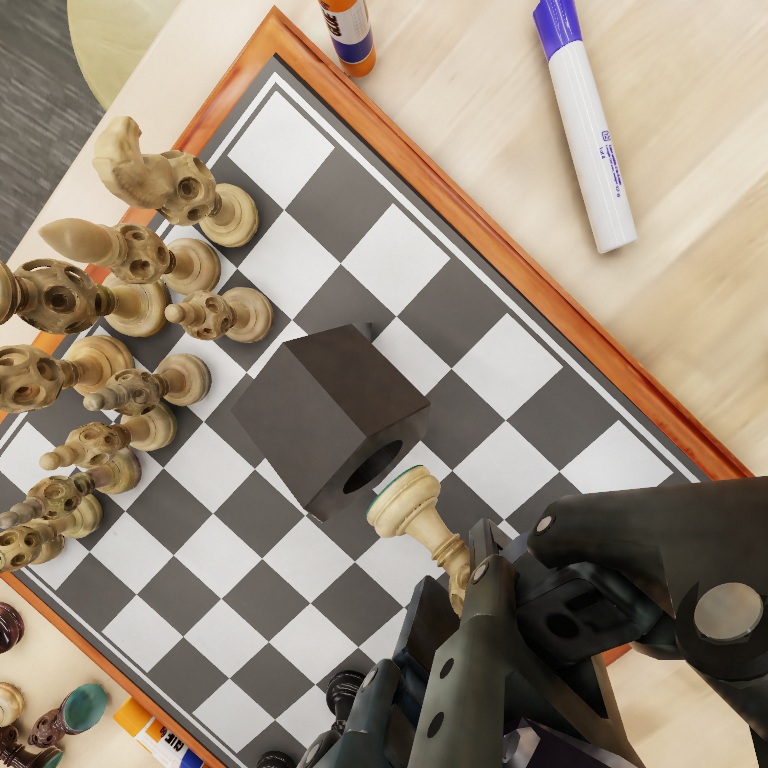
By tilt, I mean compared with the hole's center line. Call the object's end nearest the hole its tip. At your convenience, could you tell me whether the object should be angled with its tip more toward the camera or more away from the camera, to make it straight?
Toward
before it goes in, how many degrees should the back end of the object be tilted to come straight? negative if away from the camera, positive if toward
-6°
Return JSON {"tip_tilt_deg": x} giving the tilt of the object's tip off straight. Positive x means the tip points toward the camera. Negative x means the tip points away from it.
{"tip_tilt_deg": -6}
